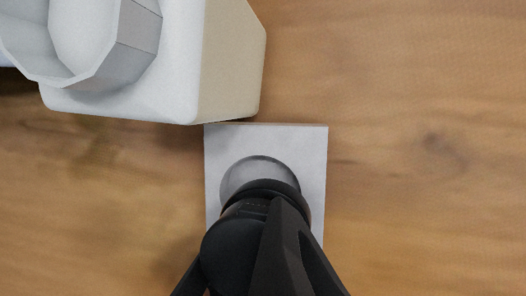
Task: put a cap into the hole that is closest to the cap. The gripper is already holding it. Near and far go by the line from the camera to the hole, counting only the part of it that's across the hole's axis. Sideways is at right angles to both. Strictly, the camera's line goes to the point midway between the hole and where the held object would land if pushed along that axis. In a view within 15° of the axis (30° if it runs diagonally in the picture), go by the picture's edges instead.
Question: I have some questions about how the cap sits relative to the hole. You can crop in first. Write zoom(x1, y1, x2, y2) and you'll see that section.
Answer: zoom(150, 76, 370, 296)
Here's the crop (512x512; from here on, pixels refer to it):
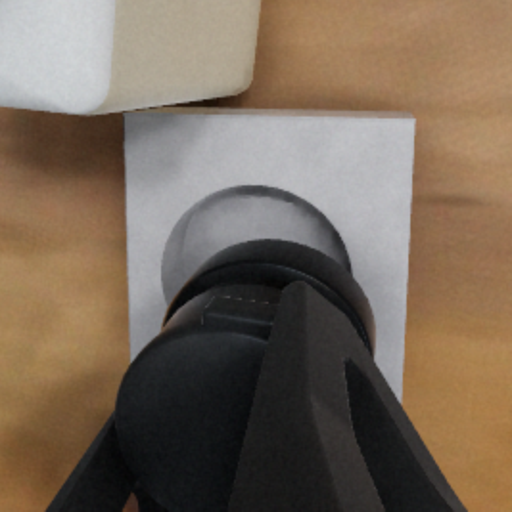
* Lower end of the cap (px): (274, 329)
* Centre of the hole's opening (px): (253, 279)
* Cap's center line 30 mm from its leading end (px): (245, 420)
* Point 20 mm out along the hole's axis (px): (231, 312)
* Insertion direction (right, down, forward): [0.21, -0.15, 0.97]
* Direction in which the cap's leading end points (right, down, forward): [0.19, -0.26, 0.95]
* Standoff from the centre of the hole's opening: 7.8 mm
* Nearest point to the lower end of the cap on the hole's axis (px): (245, 291)
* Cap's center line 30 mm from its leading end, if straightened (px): (241, 402)
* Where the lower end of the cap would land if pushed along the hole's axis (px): (280, 316)
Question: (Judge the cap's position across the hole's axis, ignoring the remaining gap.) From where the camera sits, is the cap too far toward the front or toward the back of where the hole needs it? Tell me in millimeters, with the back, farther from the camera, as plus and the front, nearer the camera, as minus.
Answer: +4.6 mm
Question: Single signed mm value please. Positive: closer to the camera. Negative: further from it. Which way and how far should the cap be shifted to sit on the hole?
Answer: 4.6
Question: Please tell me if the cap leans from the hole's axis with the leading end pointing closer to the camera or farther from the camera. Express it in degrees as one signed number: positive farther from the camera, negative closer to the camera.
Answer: -5.4
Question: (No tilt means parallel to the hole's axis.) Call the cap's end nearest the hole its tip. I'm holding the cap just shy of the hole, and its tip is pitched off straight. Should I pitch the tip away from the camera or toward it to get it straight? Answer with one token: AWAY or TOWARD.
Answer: AWAY
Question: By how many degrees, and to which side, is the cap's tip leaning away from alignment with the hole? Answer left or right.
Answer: 4.0 degrees, left
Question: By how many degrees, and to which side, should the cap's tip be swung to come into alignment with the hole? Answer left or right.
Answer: 4.0 degrees, right
